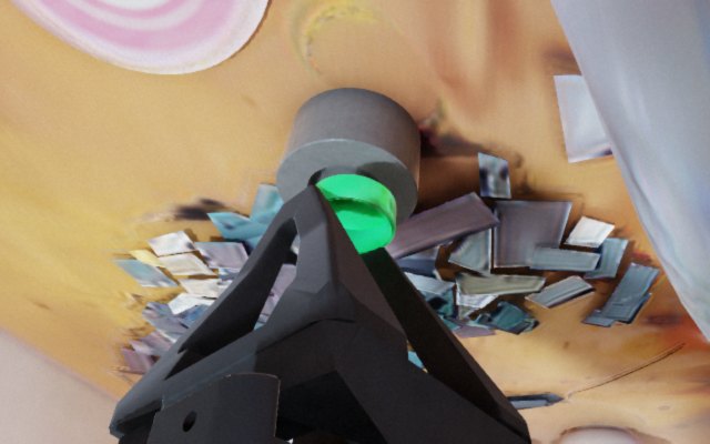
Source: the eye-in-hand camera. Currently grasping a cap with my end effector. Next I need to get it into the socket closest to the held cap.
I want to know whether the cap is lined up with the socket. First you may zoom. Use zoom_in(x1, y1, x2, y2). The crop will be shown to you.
zoom_in(240, 30, 470, 260)
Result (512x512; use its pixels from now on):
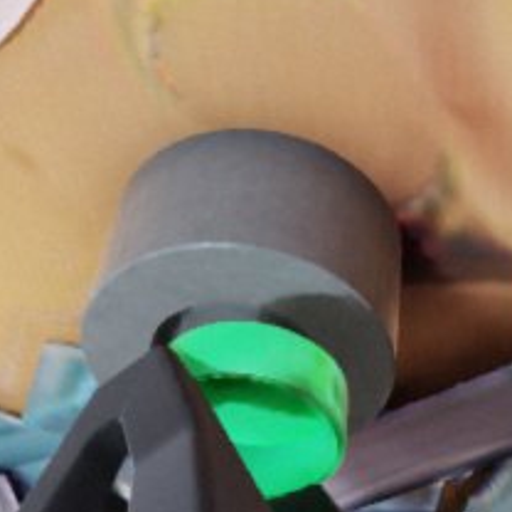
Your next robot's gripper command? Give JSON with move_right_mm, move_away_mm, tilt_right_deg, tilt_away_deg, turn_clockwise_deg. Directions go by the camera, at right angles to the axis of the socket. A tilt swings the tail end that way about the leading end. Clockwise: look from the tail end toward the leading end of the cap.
{"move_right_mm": -3.0, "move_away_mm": 19.4, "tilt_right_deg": 0, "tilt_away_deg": 0, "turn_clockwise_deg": 0}
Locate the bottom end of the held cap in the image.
x=251, y=384
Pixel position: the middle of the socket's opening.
x=236, y=365
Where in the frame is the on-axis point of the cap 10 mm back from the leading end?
x=243, y=436
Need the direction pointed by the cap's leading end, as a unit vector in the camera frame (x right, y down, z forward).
[0.12, -0.78, 0.61]
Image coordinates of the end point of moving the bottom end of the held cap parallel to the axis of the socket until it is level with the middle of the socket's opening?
x=266, y=291
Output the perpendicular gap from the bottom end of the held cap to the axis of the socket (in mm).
19.6
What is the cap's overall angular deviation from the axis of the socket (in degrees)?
0
